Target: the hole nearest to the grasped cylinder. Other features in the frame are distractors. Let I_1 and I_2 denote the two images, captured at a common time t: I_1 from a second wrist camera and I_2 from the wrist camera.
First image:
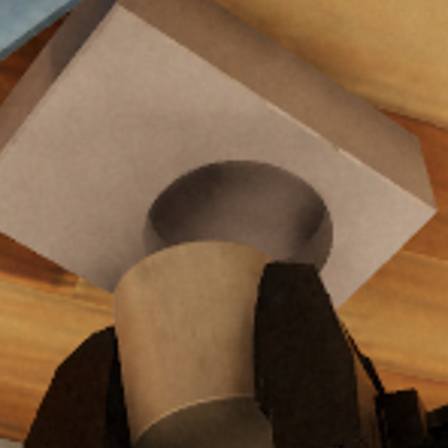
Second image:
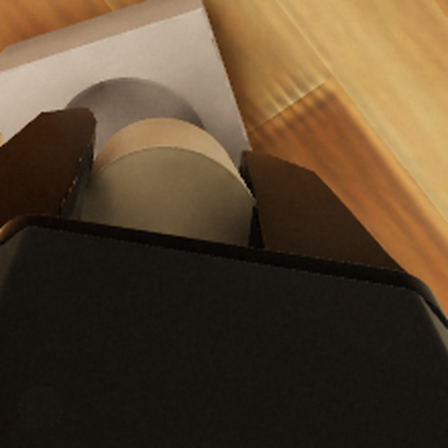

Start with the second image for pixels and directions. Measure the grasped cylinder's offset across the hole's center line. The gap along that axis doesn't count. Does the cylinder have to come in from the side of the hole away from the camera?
Yes

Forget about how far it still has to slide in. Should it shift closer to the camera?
Yes

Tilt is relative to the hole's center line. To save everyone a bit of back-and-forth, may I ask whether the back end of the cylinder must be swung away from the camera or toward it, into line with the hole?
Away

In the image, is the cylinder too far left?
No

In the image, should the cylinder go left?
Yes
